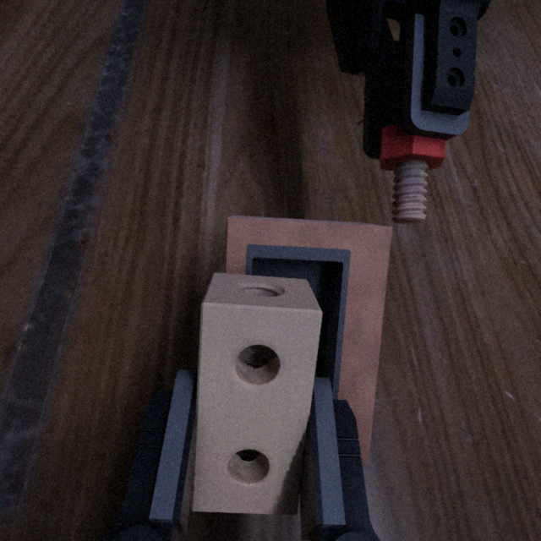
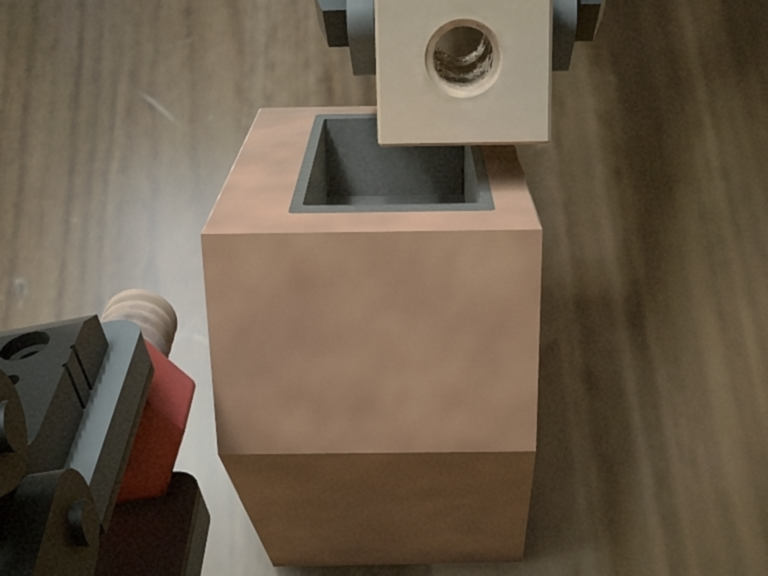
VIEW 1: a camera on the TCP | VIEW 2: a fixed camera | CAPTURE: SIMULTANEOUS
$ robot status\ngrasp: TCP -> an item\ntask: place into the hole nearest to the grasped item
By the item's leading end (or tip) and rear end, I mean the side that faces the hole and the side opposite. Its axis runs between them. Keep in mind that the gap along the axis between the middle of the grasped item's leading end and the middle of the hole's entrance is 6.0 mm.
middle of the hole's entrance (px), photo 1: (292, 348)
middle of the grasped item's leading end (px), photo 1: (253, 364)
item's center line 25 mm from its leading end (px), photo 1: (252, 408)
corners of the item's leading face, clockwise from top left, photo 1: (212, 271), (307, 278), (288, 446), (203, 442)
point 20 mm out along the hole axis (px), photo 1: (298, 372)
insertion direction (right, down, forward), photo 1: [-0.04, -0.15, 0.99]
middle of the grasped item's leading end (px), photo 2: (461, 119)
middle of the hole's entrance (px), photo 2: (393, 155)
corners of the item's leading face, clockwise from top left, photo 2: (391, 100), (526, 98), (551, 144), (377, 147)
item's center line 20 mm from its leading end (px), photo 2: (460, 15)
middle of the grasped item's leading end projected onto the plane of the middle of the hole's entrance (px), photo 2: (461, 149)
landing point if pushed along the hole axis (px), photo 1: (253, 358)
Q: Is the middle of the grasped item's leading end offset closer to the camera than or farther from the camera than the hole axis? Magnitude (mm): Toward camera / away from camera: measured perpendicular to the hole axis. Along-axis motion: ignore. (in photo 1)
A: farther, 1 mm
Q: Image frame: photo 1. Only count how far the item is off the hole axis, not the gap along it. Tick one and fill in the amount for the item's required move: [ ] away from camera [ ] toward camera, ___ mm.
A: Toward camera, 1 mm
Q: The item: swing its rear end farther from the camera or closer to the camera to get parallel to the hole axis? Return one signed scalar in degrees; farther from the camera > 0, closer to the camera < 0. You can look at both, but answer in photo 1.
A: -5.4
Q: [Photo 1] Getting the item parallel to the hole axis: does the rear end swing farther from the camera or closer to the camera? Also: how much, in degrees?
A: closer, 5.4°
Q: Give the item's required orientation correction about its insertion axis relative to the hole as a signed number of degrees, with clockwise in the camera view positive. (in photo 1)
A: -1.5°
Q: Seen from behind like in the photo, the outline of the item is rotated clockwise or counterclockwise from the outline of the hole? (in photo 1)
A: clockwise
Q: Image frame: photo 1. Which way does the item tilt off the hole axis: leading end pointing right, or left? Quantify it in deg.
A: right, 0.7°
